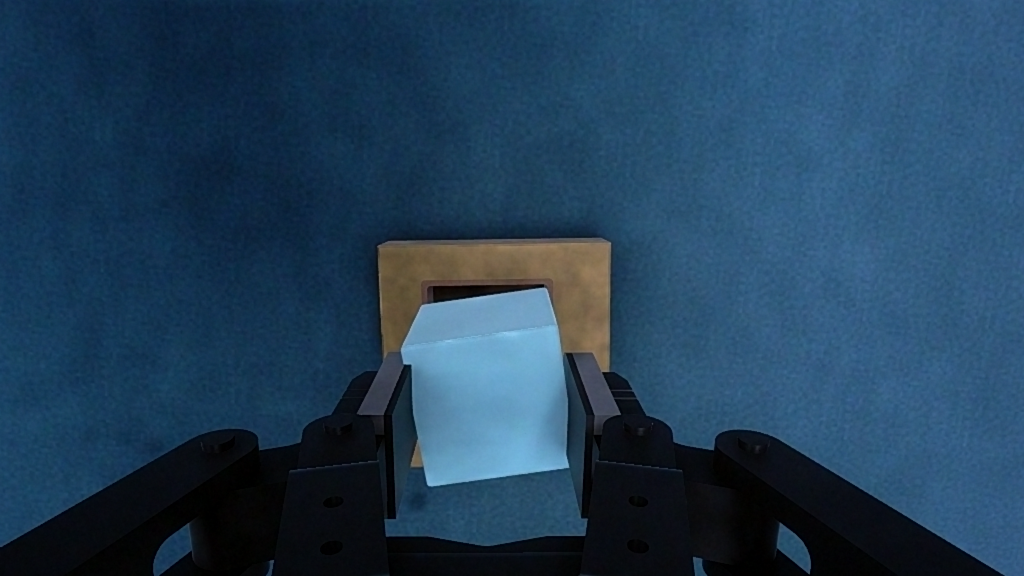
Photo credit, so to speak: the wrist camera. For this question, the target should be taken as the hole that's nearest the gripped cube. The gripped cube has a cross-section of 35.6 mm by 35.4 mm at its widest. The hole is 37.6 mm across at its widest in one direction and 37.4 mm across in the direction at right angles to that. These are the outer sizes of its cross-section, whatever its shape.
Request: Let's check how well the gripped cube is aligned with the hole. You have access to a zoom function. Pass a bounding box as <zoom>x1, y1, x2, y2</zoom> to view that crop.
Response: <zoom>350, 240, 610, 500</zoom>
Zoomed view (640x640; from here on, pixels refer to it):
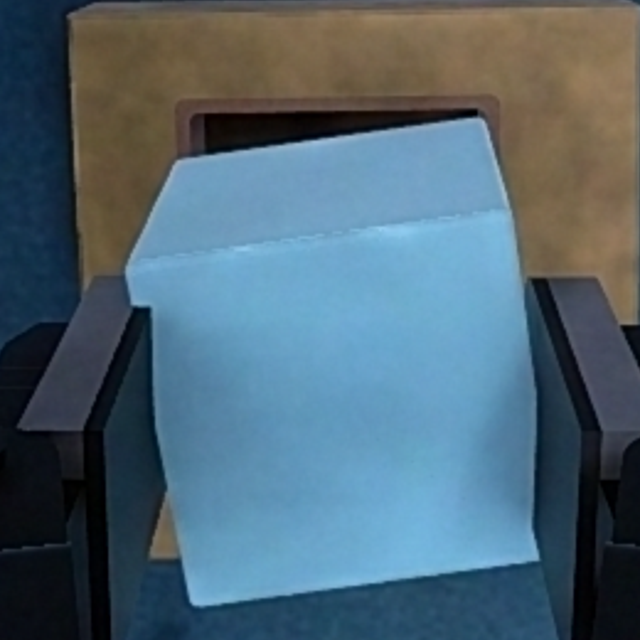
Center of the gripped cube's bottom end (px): (351, 282)
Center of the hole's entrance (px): (340, 254)
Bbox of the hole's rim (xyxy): [189, 108, 487, 396]
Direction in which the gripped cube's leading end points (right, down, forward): [-0.02, -0.24, 0.97]
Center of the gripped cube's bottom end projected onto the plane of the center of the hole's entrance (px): (354, 242)
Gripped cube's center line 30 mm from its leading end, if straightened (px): (347, 363)

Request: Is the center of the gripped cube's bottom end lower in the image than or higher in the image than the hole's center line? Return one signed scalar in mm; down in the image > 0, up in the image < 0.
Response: -2

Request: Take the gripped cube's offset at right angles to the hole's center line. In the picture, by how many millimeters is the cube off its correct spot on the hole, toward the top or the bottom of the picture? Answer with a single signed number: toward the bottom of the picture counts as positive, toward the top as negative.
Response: -2 mm

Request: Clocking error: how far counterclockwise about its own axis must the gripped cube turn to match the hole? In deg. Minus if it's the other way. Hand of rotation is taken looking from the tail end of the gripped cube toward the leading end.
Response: -7

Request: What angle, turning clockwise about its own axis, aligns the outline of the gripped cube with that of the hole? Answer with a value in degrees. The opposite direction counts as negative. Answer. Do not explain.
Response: 7

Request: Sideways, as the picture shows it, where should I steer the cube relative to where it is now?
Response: Further left

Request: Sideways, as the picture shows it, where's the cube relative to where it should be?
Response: Too far right

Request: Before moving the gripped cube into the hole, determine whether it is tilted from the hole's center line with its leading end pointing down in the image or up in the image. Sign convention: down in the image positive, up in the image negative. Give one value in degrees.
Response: -5

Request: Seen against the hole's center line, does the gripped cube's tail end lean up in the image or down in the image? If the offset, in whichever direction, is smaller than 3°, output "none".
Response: Down
